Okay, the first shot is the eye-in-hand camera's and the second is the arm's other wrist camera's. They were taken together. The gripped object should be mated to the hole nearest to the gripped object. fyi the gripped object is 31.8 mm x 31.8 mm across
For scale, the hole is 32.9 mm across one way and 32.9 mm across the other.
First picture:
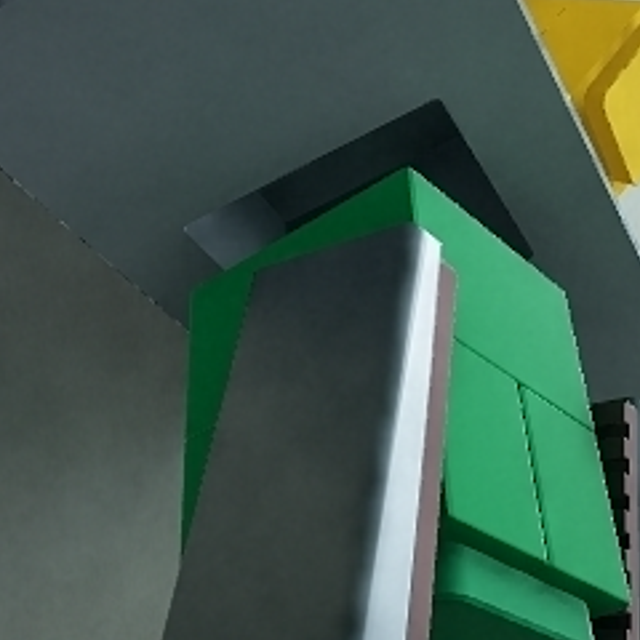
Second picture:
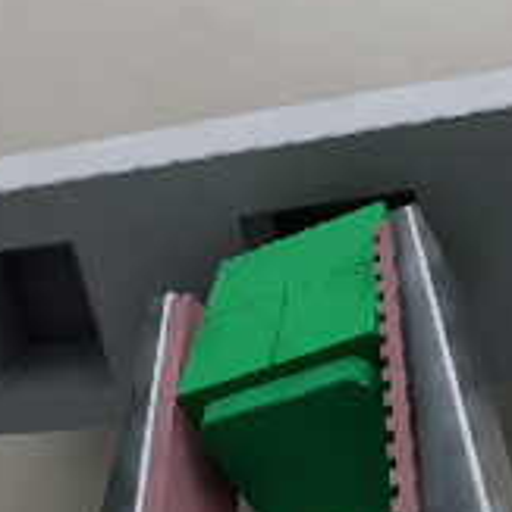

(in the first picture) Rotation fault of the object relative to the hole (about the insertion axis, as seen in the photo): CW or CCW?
CCW

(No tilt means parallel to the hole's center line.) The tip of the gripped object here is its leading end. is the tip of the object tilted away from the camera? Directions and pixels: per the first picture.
no

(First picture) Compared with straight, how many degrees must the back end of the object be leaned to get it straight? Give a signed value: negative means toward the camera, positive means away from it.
-2°

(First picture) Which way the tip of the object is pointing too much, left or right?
It points too much to the right.

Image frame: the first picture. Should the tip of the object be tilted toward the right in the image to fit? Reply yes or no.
no
